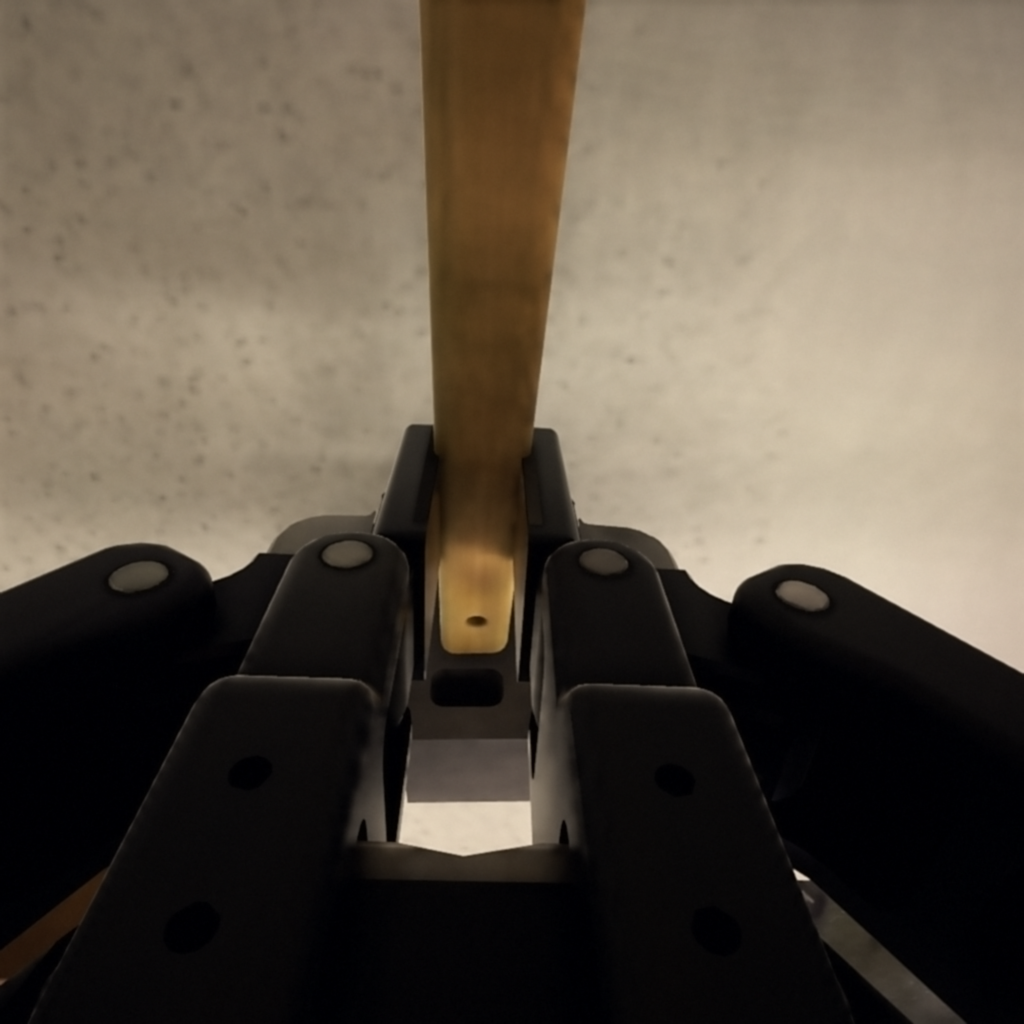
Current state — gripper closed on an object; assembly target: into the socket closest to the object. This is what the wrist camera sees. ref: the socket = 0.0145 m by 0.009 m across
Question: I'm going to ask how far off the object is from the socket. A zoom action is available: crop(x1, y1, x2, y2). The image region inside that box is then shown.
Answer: crop(330, 390, 650, 710)
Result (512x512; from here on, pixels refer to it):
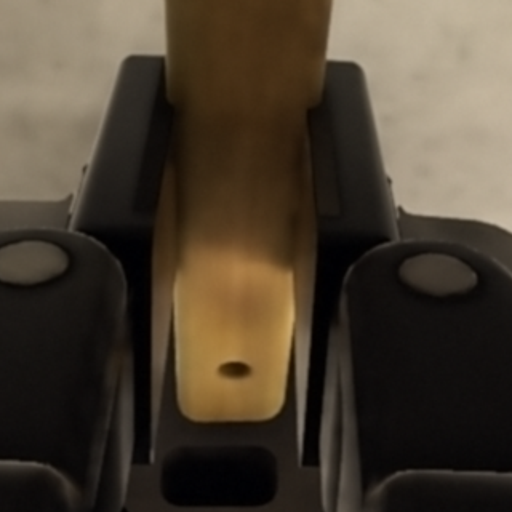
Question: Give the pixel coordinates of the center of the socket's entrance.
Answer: (219, 475)
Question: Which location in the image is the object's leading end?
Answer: (230, 401)
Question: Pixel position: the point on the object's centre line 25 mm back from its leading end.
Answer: (235, 280)
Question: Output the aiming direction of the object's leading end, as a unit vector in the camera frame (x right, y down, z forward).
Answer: [-0.06, 0.66, 0.75]
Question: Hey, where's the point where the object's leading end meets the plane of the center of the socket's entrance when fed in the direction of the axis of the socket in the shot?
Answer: (229, 429)
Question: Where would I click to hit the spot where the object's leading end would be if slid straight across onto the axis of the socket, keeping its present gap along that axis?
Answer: (219, 447)
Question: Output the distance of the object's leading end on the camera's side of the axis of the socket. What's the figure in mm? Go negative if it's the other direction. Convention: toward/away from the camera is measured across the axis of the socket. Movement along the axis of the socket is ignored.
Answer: -7.0
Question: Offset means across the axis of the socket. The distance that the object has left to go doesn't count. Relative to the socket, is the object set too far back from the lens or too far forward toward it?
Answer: Too far back from the lens, 7.0 mm.
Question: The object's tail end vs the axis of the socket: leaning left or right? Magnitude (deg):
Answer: 1° right
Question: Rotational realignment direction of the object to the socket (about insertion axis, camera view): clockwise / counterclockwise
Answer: clockwise
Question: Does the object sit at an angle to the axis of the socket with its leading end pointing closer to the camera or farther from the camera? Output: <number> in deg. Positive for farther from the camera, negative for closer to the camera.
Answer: 7
